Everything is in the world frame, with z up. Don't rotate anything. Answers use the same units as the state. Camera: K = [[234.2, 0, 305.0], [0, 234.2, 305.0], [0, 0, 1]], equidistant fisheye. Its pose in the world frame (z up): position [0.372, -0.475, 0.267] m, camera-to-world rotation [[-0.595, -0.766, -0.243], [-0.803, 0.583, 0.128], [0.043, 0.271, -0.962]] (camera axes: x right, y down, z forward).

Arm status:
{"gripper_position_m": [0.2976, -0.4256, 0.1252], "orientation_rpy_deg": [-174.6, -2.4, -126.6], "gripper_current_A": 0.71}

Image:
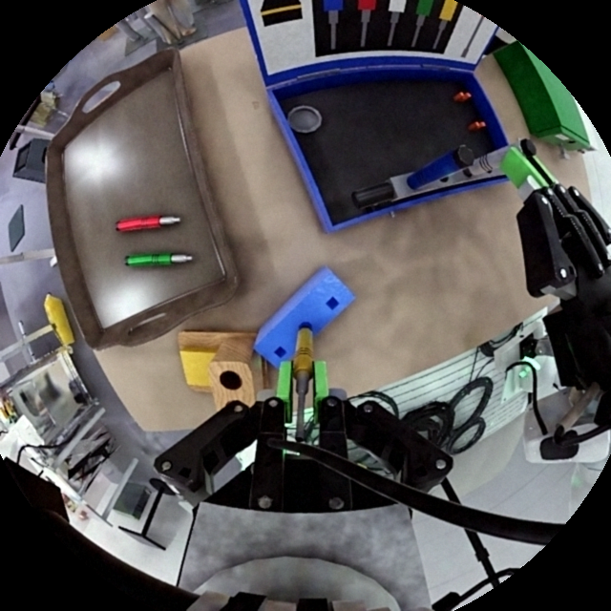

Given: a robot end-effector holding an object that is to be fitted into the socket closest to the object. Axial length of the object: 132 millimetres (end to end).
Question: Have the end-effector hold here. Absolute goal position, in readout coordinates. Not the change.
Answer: [0.2976, -0.4256, 0.1252]
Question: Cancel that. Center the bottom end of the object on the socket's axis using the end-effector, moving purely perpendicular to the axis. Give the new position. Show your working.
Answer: Now at [0.2976, -0.4256, 0.1252]
Move by [-0.0002, -0.0004, 0.0000]
x: 0.2976 - 0.0002 = 0.2974
y: -0.4256 - 0.0004 = -0.4260
z: 0.1252 + 0.0000 = 0.1252
=> [0.2974, -0.4260, 0.1252]
